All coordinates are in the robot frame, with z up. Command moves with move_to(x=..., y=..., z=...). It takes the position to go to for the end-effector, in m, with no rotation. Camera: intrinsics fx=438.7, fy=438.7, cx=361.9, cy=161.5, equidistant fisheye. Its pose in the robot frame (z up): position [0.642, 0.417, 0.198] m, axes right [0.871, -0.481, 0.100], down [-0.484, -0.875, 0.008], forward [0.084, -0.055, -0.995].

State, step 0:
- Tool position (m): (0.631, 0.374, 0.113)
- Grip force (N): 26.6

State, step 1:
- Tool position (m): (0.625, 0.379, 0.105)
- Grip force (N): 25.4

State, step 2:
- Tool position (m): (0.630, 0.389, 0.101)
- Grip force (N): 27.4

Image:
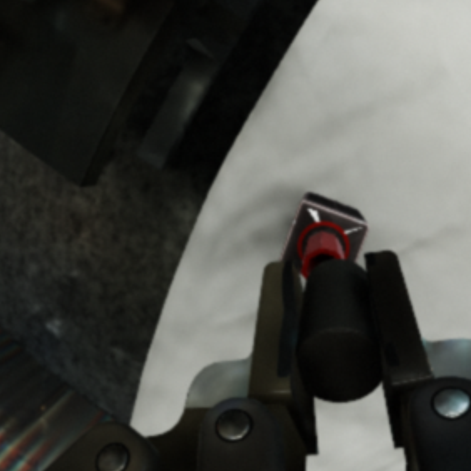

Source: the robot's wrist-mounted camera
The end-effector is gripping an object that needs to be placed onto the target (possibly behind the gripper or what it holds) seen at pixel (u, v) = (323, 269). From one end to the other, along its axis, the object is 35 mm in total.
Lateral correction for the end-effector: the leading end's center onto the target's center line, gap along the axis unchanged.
move_to(x=0.628, y=0.392, z=0.101)
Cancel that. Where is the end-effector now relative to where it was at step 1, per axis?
(0.005, 0.010, -0.004)
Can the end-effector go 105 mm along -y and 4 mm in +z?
move_to(x=0.630, y=0.284, z=0.105)
